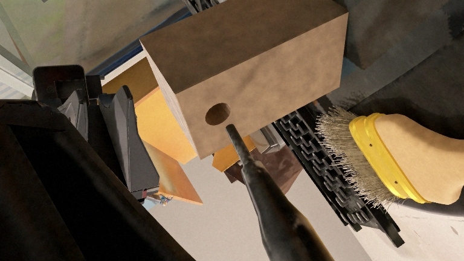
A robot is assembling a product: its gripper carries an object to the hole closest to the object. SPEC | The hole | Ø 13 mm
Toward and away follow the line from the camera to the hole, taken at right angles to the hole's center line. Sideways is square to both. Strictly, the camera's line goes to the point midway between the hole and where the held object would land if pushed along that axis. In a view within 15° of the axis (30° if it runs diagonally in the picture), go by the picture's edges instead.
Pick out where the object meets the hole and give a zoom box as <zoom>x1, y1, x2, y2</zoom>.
<zoom>180, 80, 300, 200</zoom>
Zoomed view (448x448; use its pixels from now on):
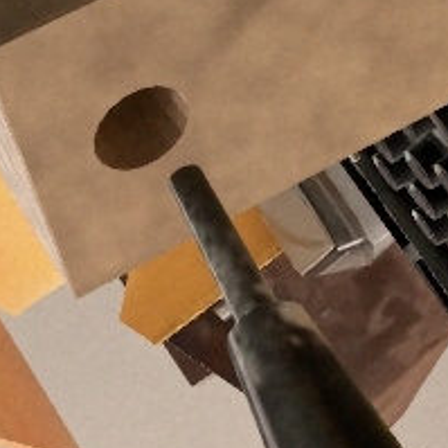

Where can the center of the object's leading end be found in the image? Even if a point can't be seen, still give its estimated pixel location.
[185, 177]

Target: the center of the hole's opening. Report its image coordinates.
[141, 129]

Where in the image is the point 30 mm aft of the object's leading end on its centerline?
[293, 380]

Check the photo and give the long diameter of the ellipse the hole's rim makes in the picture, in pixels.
105 px

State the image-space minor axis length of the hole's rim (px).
70 px

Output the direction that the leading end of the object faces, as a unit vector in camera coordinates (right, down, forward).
[-0.38, -0.71, 0.60]

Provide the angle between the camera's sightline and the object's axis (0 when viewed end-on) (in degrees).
53°

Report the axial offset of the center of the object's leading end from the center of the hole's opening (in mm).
9.4 mm

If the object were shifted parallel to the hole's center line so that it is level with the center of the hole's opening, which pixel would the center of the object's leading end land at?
[149, 129]

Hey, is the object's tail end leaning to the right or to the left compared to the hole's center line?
Left

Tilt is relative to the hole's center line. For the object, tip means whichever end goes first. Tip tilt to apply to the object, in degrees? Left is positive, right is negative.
+7°

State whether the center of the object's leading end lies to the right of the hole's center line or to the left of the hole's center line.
Right

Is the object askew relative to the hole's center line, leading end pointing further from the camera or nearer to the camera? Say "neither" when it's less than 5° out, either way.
neither

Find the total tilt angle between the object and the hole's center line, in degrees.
7°
